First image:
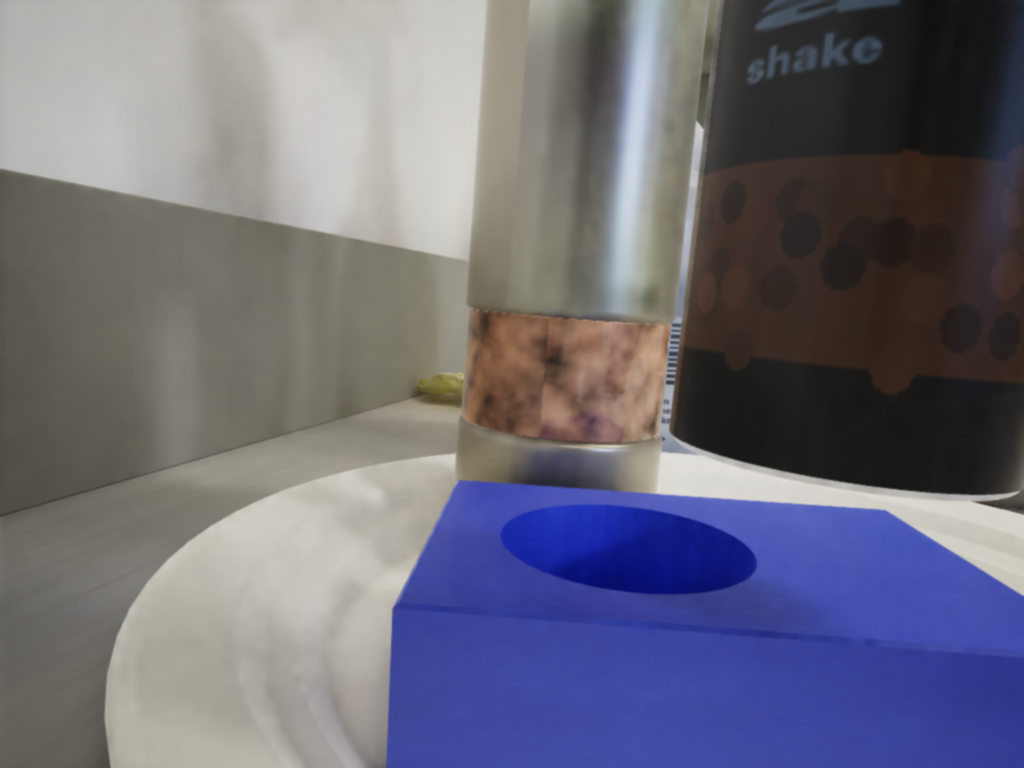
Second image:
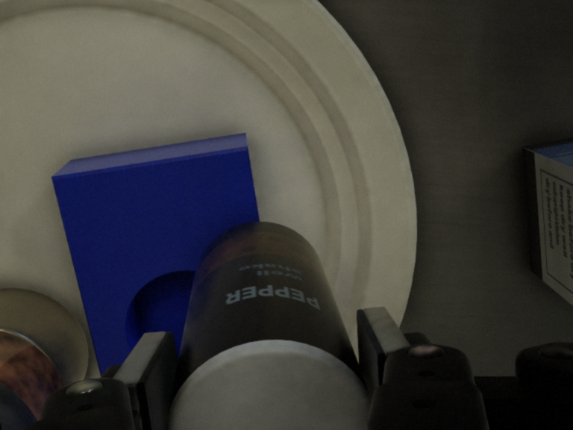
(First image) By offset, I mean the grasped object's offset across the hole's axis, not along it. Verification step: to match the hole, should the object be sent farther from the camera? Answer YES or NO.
YES
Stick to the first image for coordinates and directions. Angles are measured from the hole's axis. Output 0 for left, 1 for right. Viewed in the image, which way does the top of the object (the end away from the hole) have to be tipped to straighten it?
0
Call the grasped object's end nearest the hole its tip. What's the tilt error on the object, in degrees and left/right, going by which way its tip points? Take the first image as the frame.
2° left
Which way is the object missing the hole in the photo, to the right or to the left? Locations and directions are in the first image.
It's missing it to the right.
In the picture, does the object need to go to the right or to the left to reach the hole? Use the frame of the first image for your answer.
It needs to go to the left.
